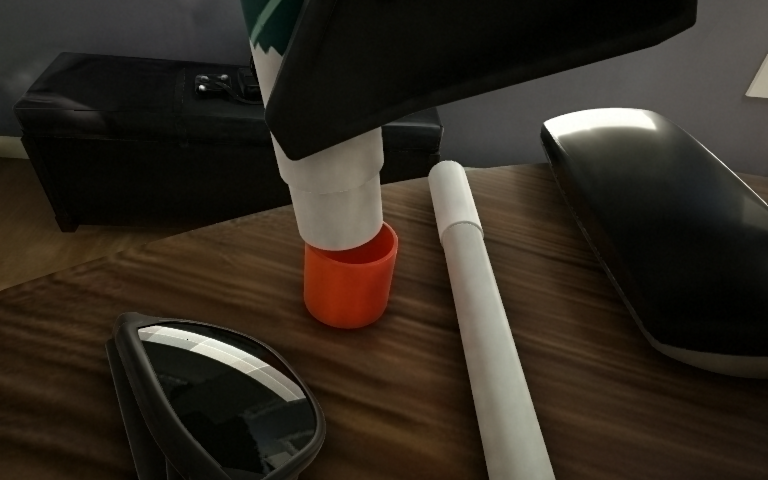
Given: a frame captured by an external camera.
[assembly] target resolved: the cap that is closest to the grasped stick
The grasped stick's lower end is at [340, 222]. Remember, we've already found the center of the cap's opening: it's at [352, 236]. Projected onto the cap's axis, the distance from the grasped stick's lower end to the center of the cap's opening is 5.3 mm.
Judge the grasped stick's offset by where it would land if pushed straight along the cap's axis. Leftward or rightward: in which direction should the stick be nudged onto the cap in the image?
Rightward

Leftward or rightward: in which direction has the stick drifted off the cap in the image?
Leftward

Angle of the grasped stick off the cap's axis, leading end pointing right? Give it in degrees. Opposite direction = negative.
10.7

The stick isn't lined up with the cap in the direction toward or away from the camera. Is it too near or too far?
Too near

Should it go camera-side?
No.

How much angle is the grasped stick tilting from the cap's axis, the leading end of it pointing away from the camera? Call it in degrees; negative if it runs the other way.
3.5

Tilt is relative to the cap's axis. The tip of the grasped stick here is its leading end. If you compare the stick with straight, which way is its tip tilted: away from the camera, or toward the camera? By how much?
Away from the camera, 3.5 degrees
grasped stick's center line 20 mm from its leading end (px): [331, 160]
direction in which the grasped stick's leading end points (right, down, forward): [0.06, 0.76, 0.65]
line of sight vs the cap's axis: 53.1 deg
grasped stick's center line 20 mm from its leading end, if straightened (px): [346, 158]
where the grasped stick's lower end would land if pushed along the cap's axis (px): [339, 237]
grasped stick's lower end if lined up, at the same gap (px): [353, 222]
